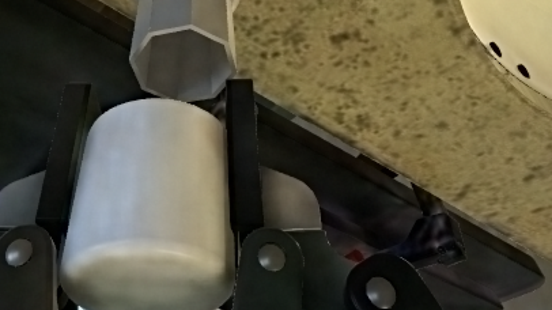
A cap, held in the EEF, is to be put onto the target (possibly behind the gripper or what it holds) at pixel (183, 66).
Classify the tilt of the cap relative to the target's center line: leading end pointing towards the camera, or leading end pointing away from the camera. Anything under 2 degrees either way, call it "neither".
neither
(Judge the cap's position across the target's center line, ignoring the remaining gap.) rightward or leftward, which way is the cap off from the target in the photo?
leftward
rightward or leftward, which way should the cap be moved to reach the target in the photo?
rightward
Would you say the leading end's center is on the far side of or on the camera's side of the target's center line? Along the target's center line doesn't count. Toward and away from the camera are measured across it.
Far side
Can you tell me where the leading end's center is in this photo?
(160, 141)
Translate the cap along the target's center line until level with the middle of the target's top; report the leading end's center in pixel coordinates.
(165, 78)
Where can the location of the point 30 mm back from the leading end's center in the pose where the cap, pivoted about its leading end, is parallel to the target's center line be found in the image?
(150, 258)
